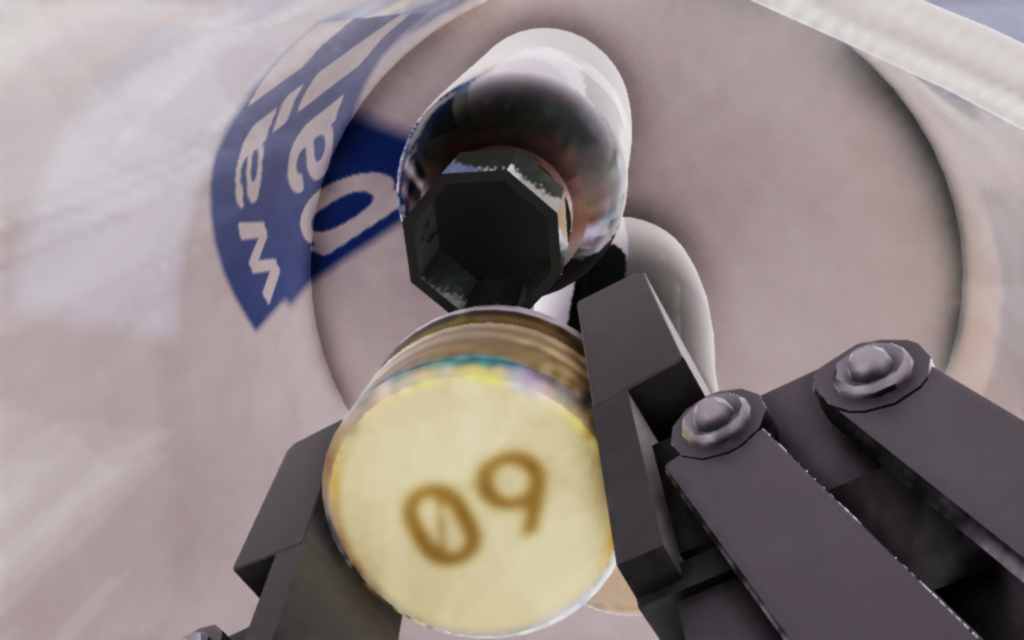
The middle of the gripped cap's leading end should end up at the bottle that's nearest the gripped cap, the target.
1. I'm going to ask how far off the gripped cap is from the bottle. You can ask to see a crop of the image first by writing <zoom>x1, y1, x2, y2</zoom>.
<zoom>200, 0, 820, 620</zoom>
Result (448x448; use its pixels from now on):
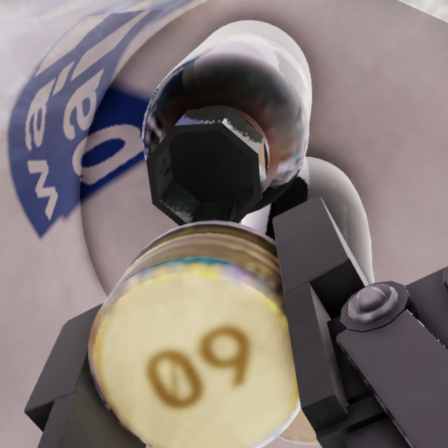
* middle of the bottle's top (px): (204, 179)
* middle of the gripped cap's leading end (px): (214, 308)
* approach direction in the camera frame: [0.13, -0.39, 0.91]
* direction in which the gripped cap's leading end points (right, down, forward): [0.09, -0.28, 0.95]

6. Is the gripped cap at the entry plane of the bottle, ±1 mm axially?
no
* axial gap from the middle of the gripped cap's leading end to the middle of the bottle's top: 31 mm
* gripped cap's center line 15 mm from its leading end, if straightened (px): (197, 370)
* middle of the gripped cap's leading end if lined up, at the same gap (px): (168, 249)
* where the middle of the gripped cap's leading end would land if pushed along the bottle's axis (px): (238, 226)

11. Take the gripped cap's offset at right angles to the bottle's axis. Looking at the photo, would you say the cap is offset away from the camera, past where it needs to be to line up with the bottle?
Yes

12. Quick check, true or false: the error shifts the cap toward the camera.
False

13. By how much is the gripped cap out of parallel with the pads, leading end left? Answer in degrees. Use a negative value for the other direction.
0

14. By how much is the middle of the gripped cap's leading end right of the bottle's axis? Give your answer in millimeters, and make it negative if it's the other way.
9

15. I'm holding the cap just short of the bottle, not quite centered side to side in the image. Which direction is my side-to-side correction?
Leftward.

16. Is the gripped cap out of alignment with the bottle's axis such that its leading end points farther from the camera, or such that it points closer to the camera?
farther

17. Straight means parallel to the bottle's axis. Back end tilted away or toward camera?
toward
